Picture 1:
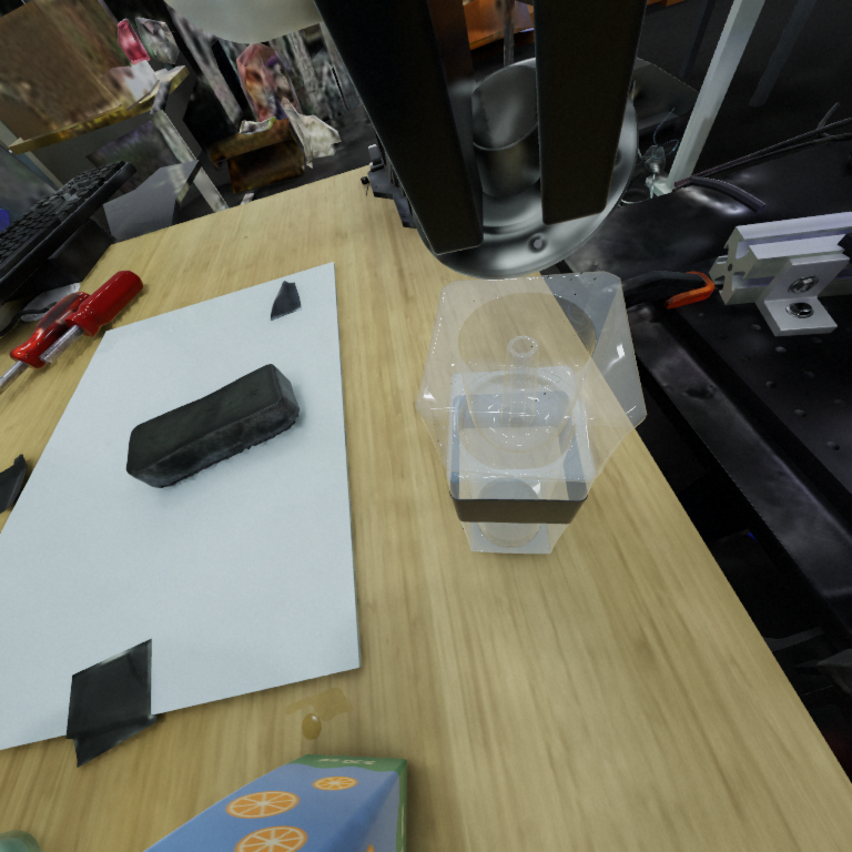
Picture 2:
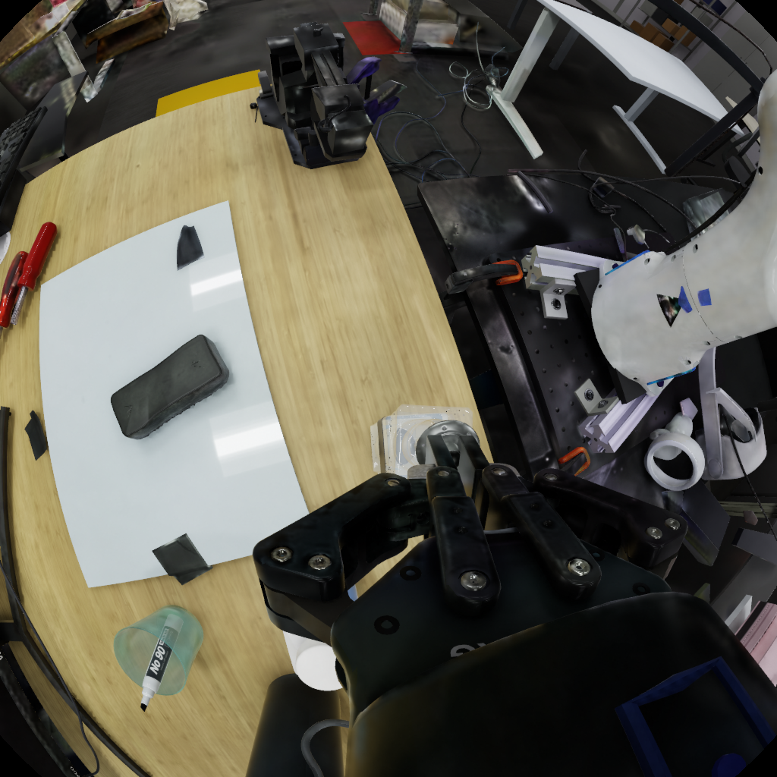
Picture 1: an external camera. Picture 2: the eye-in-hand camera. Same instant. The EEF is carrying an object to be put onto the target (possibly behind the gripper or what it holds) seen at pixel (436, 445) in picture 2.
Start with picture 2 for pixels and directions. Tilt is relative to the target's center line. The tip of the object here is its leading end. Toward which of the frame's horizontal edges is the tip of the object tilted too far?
Toward the top edge
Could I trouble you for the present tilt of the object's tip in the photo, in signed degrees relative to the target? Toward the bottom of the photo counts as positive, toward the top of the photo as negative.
-29°
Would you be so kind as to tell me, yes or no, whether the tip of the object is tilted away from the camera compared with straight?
Yes
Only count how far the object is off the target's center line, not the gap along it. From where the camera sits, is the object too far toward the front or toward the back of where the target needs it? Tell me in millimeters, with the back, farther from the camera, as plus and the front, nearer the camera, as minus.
-3.7 mm
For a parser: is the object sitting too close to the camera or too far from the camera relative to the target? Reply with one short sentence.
It is too close to the camera.
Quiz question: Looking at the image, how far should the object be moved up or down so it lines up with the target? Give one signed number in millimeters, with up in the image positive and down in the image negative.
+2.5 mm
